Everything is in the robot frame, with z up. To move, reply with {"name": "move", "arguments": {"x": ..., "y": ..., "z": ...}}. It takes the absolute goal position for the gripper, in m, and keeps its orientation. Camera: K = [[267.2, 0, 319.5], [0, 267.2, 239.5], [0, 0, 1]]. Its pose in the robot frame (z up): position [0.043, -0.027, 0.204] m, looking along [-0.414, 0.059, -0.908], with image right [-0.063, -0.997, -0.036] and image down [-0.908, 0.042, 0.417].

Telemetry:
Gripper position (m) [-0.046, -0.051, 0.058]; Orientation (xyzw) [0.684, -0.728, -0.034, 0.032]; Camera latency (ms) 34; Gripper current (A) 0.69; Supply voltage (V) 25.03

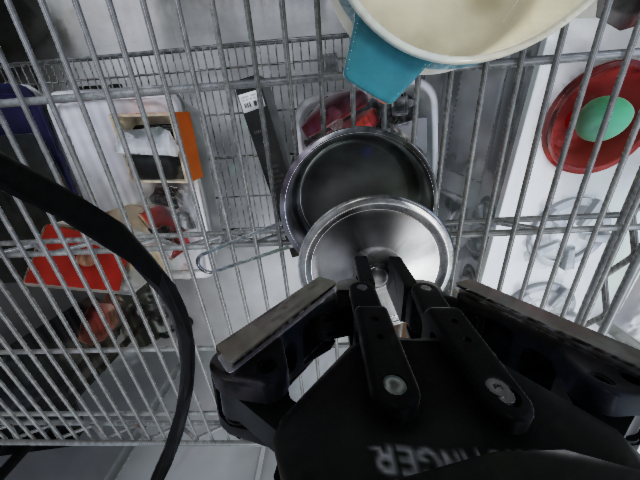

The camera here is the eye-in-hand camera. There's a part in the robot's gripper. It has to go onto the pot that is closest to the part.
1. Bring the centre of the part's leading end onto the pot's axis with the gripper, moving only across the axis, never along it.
{"name": "move", "arguments": {"x": -0.010, "y": -0.042, "z": 0.058}}
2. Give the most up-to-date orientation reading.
[0.684, -0.728, -0.034, 0.032]
